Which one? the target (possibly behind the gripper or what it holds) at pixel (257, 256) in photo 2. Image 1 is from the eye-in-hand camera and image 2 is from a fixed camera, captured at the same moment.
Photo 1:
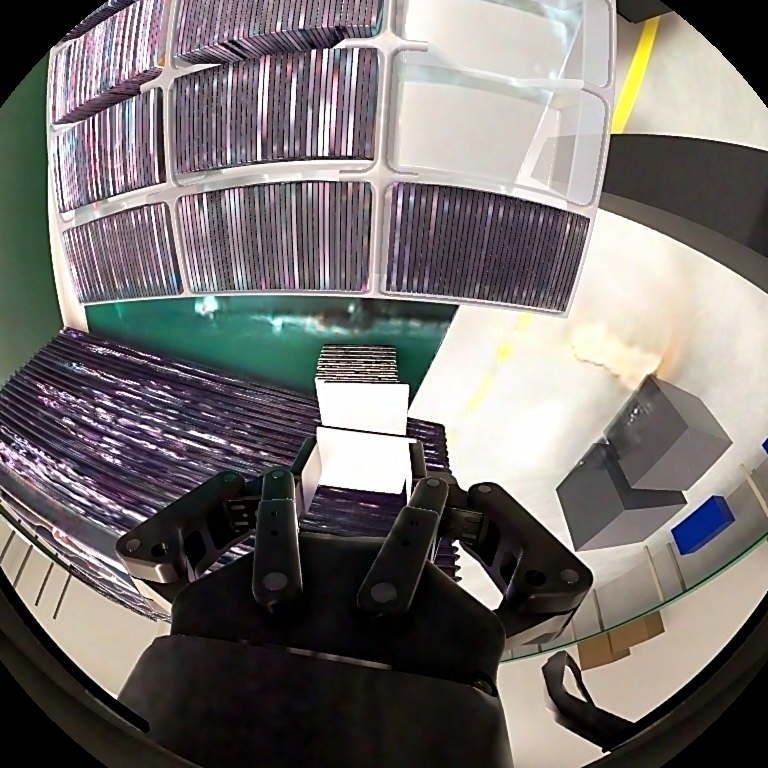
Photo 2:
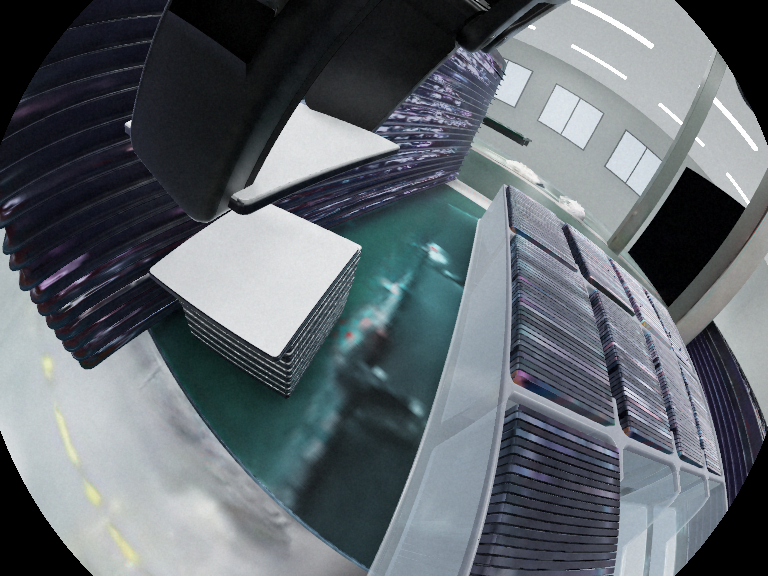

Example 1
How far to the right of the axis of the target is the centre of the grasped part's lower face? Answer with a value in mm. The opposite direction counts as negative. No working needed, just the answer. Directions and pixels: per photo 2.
-1

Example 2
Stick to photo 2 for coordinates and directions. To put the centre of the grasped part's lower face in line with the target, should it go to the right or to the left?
right

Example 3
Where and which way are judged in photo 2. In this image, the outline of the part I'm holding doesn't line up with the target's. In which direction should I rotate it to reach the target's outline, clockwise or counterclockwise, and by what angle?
Counterclockwise, 8°.

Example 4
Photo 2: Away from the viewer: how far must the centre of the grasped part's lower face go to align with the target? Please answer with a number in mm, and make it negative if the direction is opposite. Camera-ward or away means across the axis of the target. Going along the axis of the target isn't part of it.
0

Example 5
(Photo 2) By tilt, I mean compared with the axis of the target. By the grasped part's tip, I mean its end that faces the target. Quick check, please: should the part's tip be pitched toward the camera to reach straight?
Yes

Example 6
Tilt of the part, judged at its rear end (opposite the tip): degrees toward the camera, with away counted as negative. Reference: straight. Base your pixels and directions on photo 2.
2°
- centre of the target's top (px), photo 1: (367, 413)
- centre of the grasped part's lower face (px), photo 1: (363, 461)
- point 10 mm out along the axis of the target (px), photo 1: (365, 425)
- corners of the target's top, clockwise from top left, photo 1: (322, 382), (410, 384), (405, 440), (331, 438)
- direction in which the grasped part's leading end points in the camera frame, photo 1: [0.03, -0.58, 0.81]
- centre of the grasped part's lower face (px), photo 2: (263, 132)
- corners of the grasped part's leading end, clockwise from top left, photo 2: (123, 132), (273, 101), (398, 154), (243, 219)
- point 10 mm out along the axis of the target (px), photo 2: (258, 227)
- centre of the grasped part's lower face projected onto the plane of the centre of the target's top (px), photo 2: (254, 255)
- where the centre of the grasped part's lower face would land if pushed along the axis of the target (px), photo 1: (367, 414)

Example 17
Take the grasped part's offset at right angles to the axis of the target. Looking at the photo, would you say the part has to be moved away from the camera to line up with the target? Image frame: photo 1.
No

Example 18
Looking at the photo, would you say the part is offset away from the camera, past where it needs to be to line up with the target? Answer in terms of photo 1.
Yes
